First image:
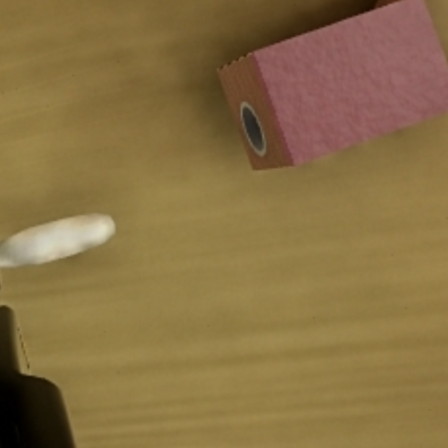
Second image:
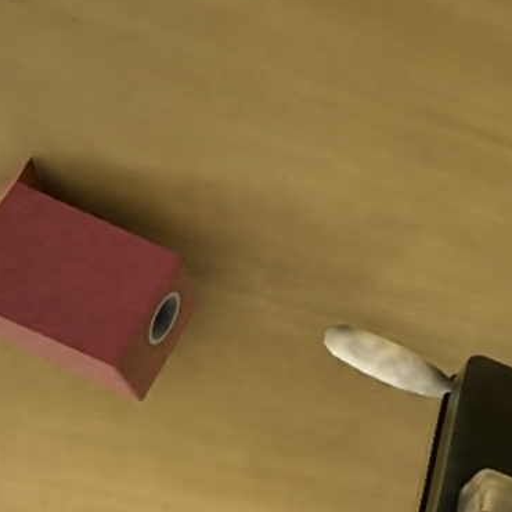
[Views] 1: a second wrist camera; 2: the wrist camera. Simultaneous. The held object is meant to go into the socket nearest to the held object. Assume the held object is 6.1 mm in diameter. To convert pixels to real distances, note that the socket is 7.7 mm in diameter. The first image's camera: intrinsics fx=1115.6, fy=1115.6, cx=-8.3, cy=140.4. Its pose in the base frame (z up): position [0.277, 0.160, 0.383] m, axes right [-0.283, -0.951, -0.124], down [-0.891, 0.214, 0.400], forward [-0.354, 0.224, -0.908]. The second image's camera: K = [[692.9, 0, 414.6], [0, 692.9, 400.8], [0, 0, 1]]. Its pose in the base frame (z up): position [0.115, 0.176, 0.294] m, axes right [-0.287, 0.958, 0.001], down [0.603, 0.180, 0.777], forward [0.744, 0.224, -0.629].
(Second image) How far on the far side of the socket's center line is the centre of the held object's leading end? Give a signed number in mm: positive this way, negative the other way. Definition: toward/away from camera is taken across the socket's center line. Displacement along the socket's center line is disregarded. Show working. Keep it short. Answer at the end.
The second image: leading end at (325, 332), socket at (164, 318)
The first image: leading end at (114, 223), socket at (252, 129)
Let g be the gap along the axis, d the offset away from the second image's camera, and s the offset downward in the second image
s ≈ -8.4 mm
In the second image it looks 22.3 mm out along the axis: 0.94 g + 0.33 d + 0.01 s = 22.3
In the first image it looks 7.2 mm across the axis (down is positive): -0.96 d - 0.3 s = 7.2
Solving: g = 25.5 mm, d = -4.9 mm
Answer: -4.9
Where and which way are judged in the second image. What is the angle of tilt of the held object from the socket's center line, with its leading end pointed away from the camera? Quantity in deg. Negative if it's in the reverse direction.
-4
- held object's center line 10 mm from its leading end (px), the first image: (57, 239)
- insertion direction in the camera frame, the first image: [0.94, -0.33, 0.07]
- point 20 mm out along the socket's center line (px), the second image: (276, 368)
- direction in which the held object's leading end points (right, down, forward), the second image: [-0.91, -0.41, -0.09]
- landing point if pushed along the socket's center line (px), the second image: (175, 265)
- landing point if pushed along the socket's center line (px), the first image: (257, 173)
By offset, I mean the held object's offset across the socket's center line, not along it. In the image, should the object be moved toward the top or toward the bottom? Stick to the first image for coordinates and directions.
Top
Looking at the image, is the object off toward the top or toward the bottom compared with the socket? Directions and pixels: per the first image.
It's off toward the bottom of the image.
